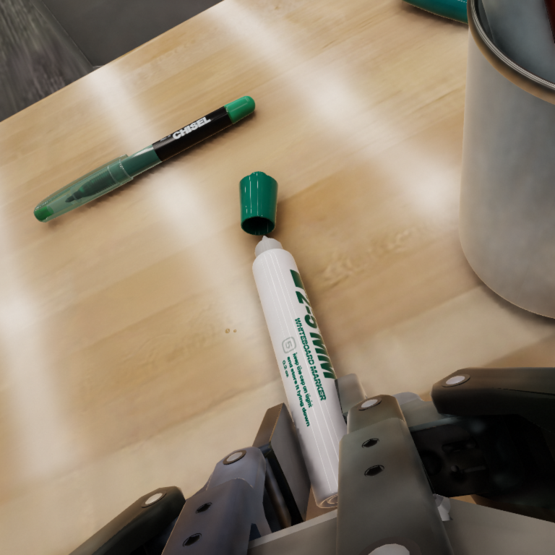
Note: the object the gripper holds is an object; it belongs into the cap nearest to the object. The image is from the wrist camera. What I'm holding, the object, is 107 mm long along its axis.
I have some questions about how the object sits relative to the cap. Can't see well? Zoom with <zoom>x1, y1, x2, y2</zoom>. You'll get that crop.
<zoom>200, 210, 380, 390</zoom>
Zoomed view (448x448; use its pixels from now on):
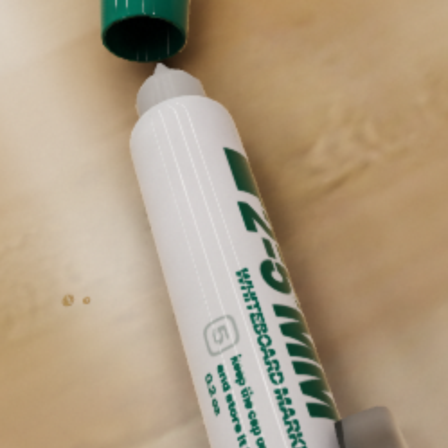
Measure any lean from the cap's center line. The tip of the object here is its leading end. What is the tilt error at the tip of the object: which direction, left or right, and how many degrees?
Left, 13°
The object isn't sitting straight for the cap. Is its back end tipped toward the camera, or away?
Toward
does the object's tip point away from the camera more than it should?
yes
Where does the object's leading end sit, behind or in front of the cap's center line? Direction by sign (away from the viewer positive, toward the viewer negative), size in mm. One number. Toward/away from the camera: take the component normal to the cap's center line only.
0
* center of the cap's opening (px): x=144, y=39
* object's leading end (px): x=159, y=65
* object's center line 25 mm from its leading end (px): x=194, y=174
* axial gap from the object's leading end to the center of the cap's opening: 5 mm
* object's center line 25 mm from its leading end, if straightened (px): x=158, y=194
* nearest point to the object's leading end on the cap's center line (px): x=143, y=64
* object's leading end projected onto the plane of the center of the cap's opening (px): x=159, y=40
